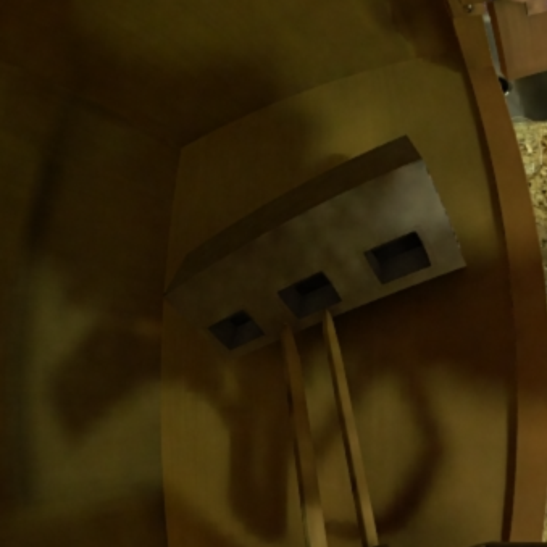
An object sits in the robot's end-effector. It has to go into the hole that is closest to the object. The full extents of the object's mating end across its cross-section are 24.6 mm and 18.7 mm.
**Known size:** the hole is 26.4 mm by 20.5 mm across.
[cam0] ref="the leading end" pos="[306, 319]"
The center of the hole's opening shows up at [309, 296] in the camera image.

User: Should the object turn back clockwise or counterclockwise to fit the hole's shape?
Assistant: counterclockwise
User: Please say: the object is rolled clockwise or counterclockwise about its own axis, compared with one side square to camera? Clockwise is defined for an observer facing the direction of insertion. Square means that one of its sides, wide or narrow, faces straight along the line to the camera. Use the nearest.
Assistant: counterclockwise
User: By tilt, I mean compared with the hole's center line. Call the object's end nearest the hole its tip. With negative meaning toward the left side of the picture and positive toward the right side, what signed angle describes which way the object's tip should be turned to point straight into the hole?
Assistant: +12°
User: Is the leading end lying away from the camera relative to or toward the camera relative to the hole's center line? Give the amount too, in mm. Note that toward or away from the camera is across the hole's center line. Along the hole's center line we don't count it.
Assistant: away, 13.1 mm
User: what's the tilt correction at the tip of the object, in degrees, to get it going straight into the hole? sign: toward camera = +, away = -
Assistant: -9°
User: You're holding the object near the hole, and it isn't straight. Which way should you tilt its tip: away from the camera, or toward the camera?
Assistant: away
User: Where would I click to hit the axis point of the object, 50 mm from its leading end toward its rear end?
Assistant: [320, 406]
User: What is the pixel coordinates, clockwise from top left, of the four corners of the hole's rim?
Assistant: [275, 292], [322, 270], [343, 300], [298, 320]
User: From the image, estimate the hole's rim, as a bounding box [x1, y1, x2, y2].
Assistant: [275, 270, 343, 320]
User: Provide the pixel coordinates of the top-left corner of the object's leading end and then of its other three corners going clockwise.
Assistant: [281, 323], [326, 307], [331, 315], [287, 330]
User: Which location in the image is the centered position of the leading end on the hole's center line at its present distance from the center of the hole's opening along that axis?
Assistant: [309, 299]
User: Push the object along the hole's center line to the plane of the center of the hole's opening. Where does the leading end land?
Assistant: [306, 316]
